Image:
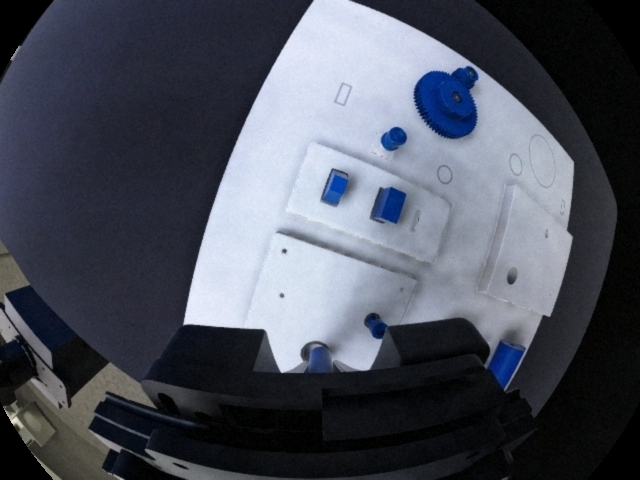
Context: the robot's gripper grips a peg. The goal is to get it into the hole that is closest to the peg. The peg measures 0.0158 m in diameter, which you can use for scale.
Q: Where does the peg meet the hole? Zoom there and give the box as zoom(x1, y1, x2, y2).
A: zoom(280, 310, 380, 410)
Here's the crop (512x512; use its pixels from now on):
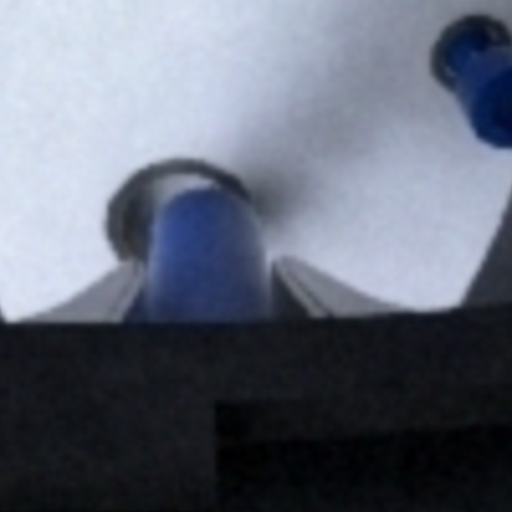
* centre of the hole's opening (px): [180, 224]
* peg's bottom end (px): [207, 235]
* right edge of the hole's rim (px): [238, 212]
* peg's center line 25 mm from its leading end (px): [211, 307]
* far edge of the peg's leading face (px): [216, 283]
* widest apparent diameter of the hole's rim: 118 px
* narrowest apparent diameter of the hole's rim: 95 px
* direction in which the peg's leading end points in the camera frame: [-0.02, 0.09, 1.00]
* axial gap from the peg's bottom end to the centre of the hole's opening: 3.5 mm
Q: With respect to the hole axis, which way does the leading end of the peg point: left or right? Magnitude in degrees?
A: right, 4°
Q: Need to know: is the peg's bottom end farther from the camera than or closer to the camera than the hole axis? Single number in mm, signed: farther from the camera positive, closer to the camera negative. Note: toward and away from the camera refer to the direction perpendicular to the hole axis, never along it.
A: 0.7
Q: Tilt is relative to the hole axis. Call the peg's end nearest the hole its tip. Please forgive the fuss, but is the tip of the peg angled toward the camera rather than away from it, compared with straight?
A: No
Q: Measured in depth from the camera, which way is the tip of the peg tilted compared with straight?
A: Away from the camera
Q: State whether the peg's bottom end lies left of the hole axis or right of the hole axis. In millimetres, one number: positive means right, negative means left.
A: 3.5
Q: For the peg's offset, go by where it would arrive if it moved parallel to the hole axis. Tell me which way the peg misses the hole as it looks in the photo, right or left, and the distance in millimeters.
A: Right, 3.5 millimeters
